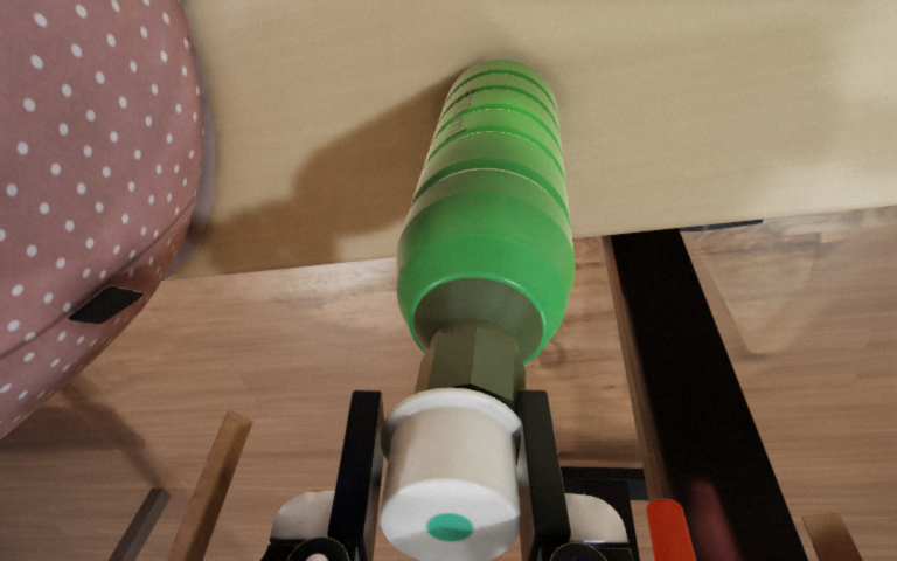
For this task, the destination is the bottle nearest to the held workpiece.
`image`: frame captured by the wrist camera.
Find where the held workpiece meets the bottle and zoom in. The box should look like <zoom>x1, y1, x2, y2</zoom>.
<zoom>310, 301, 570, 561</zoom>
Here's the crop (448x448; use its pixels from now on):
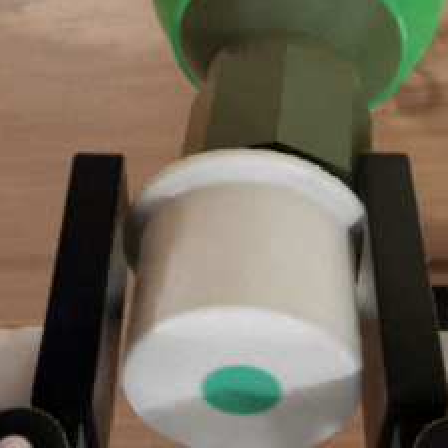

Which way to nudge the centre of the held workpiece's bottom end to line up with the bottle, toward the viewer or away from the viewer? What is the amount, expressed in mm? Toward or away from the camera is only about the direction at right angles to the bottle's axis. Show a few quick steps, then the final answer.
Leading end at [247, 239], bottle at [271, 206]
Gap along the axis ≈ 5.6 mm
Pushed straight on, it lands at [251, 206]
Its miss has a component of 2.5 px away from the viewer
Scale that way ≈ 4.19 px/mm
Offset = 2.5 / 4.19 = 0.6 mm
So: 0.6 mm toward

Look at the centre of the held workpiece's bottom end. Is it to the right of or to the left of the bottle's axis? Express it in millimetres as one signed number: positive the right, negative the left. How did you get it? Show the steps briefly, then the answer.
Leading end at [247, 239], bottle at [271, 206]
Gap along the axis ≈ 5.6 mm
Pushed straight on, it lands at [251, 206]
Its miss has a component of 19.5 px to the left
Scale that way ≈ 6.76 px/mm
Offset = 19.5 / 6.76 = 2.9 mm
So: -2.9

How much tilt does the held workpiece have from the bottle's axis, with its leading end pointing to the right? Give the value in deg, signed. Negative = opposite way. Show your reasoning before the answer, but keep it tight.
Leading end at [247, 239]
20 mm back along its center line: [241, 365]
If it were straight, that would be at [229, 373]
The difference has a component of 10.8 px to the right
At about 7.94 px/mm, that's 10.8 / 7.94 = 1.4 mm
Its rear end leans asin(1.4 / 20) = 4° that way, so its leading end points to the left
So: -4

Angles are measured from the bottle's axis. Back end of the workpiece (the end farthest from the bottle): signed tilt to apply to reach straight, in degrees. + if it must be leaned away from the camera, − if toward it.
6°

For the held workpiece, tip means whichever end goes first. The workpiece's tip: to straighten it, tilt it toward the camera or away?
Toward, by 6°.
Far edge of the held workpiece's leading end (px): [239, 319]
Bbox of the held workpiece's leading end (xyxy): [123, 145, 373, 319]
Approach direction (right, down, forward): [0.12, -0.62, 0.78]
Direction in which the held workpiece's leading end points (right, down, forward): [0.05, -0.54, 0.84]
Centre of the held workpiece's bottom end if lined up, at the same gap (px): [267, 239]
